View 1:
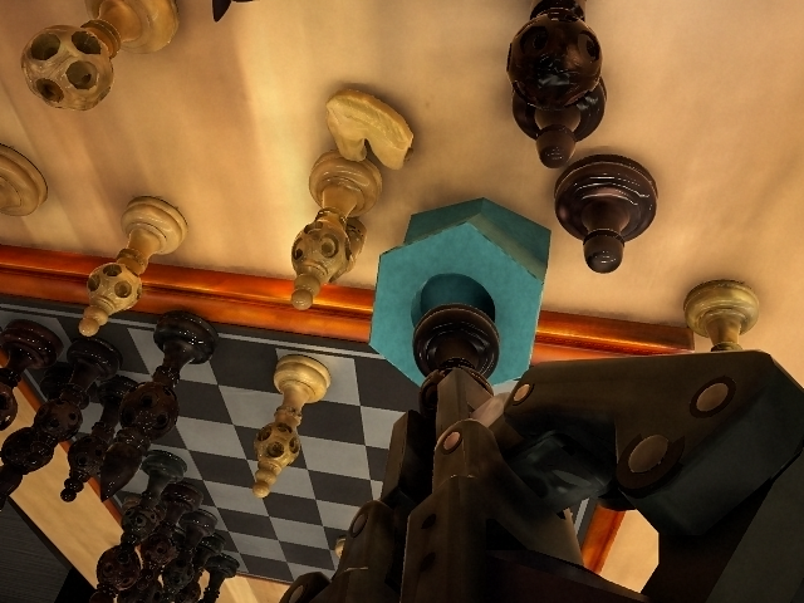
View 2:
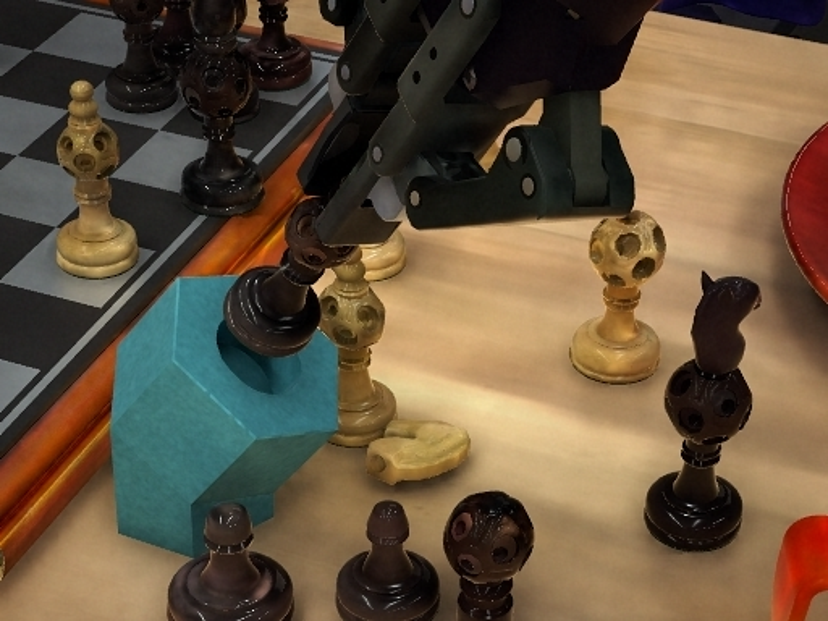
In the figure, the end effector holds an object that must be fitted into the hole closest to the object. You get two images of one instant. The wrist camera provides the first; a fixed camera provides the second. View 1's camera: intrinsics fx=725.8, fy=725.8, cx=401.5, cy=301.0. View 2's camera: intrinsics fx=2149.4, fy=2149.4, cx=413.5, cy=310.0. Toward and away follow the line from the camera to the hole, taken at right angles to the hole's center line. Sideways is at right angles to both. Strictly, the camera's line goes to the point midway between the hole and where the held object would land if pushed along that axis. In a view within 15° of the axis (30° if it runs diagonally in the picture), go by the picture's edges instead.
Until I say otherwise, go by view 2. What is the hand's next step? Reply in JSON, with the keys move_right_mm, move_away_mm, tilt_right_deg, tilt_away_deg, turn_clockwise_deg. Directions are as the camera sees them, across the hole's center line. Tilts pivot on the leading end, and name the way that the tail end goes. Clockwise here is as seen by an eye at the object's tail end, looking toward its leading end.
{"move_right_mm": 5.2, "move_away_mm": 4.4, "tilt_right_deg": 7, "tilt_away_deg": 10, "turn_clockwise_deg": 0}
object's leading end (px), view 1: (455, 342)
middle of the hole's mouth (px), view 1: (452, 315)
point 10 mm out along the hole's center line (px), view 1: (447, 321)
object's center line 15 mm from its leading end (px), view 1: (456, 361)
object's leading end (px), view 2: (267, 318)
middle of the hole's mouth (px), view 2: (259, 353)
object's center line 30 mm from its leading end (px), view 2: (305, 259)
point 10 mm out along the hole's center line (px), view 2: (277, 334)
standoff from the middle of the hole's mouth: 15 mm
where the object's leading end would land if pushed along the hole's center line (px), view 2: (239, 347)
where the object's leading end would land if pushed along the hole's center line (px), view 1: (462, 331)
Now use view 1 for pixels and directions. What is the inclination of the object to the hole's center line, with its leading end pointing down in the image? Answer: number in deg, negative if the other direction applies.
-8
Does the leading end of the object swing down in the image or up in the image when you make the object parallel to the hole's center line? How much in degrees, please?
down, 8°
